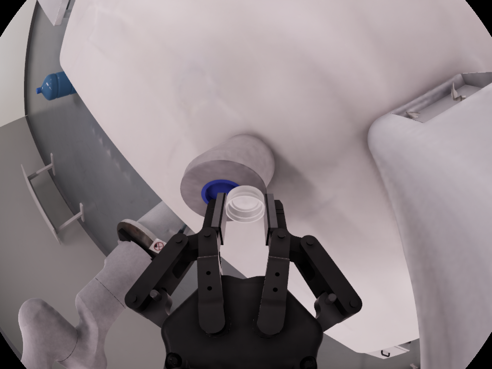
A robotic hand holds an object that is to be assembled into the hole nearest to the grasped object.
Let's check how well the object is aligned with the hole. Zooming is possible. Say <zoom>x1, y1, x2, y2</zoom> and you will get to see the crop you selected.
<zoom>150, 120, 300, 270</zoom>
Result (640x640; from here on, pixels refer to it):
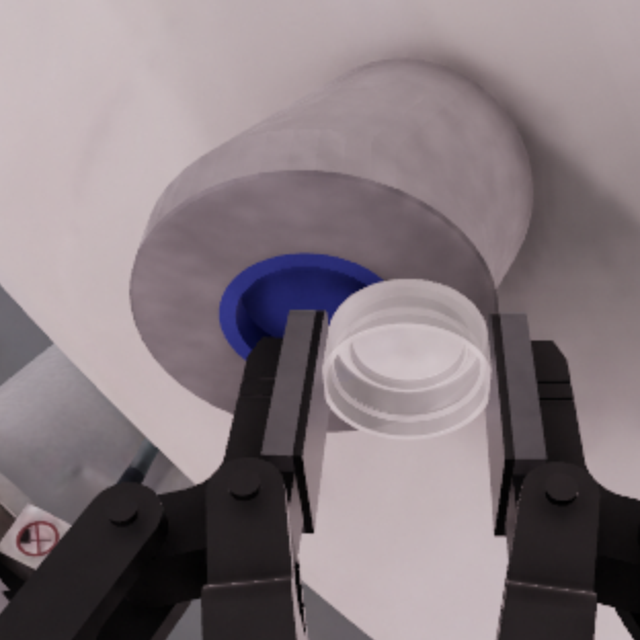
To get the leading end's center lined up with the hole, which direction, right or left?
left
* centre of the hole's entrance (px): (311, 323)
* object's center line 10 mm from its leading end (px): (407, 374)
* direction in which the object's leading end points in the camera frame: [0.01, -0.65, 0.76]
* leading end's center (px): (407, 337)
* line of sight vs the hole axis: 47°
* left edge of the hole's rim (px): (235, 319)
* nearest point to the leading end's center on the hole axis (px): (308, 358)
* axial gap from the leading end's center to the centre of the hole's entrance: 10 mm
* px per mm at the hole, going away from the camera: 3.3
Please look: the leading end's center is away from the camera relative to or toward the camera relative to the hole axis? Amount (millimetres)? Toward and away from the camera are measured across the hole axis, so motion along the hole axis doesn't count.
toward, 8 mm
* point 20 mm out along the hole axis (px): (304, 397)
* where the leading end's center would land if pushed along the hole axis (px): (407, 301)
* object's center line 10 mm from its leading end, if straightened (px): (408, 376)
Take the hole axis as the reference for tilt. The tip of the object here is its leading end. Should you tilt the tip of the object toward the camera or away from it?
toward
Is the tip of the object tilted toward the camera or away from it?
away
